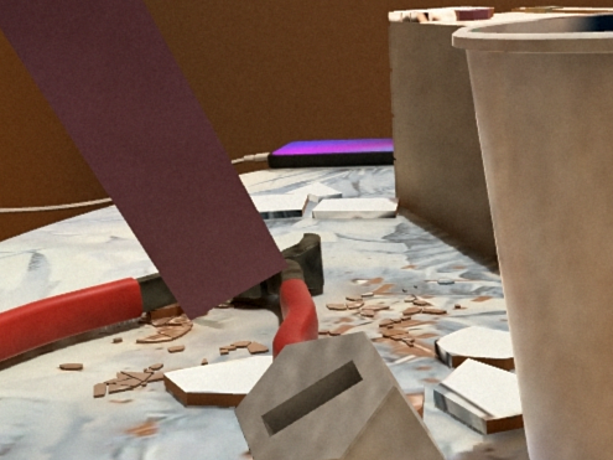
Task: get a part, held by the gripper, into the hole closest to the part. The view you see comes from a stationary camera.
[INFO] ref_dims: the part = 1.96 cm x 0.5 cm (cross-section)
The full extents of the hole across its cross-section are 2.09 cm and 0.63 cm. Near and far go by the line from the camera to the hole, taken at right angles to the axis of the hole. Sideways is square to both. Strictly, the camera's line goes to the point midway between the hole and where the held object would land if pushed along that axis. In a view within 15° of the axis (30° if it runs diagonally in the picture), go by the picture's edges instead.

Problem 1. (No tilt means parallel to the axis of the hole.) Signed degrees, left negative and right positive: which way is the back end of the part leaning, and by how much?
+5°
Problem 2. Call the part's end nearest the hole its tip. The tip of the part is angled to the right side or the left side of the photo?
It is angled to the left side.
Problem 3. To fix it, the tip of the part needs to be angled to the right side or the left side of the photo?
It needs to be angled to the right side.
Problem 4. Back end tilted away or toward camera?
away
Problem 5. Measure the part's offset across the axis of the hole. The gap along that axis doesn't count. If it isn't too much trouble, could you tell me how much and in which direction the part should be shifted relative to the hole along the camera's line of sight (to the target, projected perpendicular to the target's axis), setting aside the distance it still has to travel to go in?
1.7 mm toward the camera
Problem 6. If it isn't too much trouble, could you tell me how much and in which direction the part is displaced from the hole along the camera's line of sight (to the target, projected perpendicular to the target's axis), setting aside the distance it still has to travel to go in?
1.7 mm away from the camera
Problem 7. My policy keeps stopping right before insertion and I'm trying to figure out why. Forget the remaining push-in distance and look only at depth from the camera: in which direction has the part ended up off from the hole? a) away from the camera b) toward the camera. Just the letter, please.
a
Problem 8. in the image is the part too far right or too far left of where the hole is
too far right
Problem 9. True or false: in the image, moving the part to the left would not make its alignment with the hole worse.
True
